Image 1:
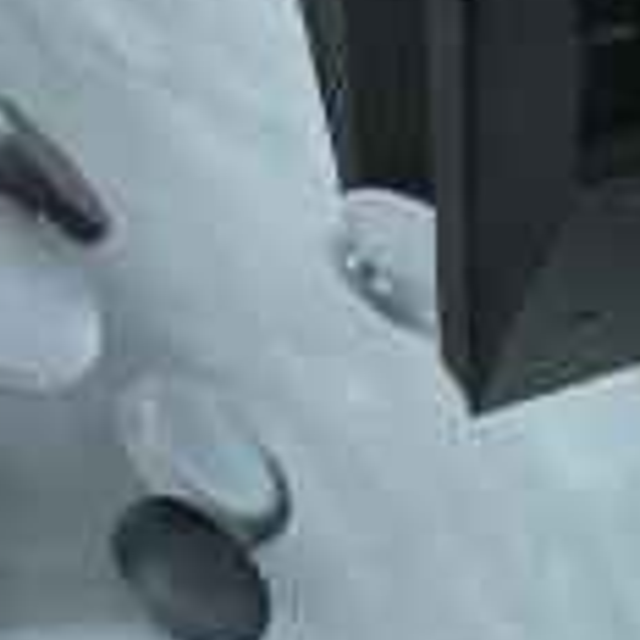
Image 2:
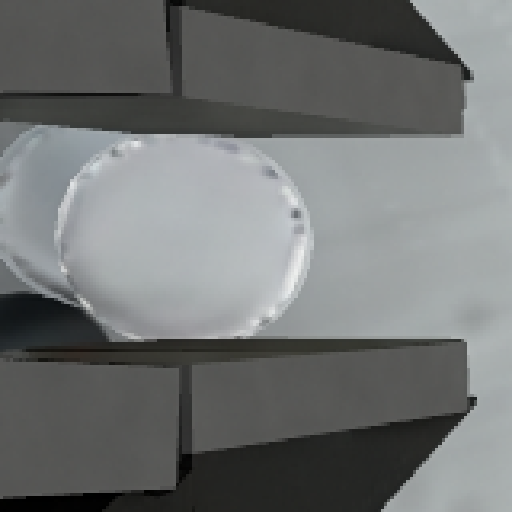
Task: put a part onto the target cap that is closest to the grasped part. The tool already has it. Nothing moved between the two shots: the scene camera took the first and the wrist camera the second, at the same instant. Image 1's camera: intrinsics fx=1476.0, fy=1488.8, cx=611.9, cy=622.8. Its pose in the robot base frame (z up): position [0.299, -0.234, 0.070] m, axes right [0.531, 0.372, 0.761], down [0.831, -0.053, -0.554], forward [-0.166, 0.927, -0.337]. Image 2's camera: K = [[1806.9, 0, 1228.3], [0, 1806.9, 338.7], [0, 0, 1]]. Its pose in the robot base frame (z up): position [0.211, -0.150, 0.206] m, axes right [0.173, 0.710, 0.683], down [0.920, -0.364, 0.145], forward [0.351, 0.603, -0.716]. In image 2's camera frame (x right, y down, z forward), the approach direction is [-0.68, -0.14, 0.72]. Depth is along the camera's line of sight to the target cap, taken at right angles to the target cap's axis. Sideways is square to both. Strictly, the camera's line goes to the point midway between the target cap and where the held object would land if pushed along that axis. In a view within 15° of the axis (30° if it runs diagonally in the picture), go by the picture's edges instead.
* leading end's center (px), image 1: [420, 279]
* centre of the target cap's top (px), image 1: [219, 450]
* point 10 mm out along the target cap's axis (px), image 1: [291, 386]
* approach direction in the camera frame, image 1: [-0.76, 0.55, 0.34]
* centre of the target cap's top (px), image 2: [107, 211]
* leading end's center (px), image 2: [189, 238]
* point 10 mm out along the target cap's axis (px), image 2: [132, 221]
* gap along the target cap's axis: 26 mm
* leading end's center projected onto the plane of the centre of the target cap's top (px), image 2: [117, 210]
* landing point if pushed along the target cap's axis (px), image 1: [225, 452]
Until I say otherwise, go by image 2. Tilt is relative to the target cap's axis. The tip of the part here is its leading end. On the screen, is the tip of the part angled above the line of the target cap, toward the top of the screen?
No
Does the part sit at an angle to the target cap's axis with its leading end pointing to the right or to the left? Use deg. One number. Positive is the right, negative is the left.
17
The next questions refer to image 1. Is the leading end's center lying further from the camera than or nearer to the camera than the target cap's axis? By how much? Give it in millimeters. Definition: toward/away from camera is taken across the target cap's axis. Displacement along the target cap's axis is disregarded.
further, 1 mm
